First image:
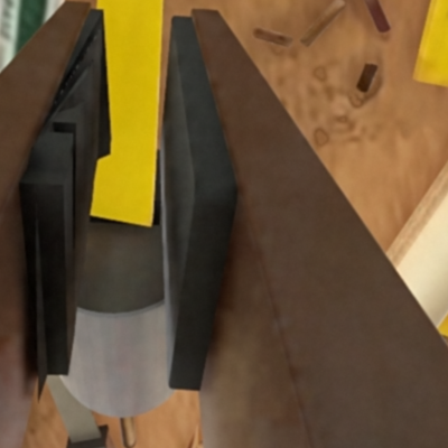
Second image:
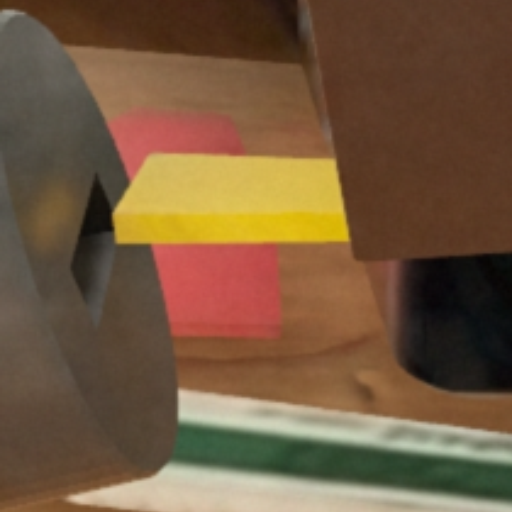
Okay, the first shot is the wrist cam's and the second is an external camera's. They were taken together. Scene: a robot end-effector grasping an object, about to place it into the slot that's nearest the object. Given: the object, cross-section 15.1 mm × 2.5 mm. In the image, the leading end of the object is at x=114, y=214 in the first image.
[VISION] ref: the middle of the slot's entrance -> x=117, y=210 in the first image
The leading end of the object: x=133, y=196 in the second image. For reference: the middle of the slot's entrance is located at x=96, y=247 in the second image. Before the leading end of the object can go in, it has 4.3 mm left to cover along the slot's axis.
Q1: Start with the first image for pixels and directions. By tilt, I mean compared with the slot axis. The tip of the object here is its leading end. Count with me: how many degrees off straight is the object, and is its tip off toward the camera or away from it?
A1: 11 degrees, toward the camera.

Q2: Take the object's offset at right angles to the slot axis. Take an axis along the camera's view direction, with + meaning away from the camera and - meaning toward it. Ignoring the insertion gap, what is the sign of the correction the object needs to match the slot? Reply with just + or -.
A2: +

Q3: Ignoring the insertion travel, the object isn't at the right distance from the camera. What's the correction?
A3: Move it farther from the camera.

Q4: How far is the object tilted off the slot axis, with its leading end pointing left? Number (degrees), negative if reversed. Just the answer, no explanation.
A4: 7

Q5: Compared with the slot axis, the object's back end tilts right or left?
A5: right

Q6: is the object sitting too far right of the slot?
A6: no

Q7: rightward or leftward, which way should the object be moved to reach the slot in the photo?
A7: rightward

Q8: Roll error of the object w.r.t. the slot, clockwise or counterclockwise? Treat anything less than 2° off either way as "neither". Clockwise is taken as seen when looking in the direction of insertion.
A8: clockwise

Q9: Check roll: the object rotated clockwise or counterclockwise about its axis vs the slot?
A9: clockwise

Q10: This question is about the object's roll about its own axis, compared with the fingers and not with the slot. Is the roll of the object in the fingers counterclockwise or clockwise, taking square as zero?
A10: clockwise
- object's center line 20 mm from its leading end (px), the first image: x=121, y=128
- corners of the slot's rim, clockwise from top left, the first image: x=77, y=197, x=160, y=200, x=160, y=225, x=72, y=221
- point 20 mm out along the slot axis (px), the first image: x=113, y=143
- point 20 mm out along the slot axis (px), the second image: x=340, y=198
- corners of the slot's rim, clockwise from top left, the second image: x=96, y=171, x=120, y=229, x=97, y=330, x=69, y=268
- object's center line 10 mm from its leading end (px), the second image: x=261, y=197
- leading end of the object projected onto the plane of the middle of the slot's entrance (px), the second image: x=79, y=206
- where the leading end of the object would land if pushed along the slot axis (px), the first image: x=115, y=227
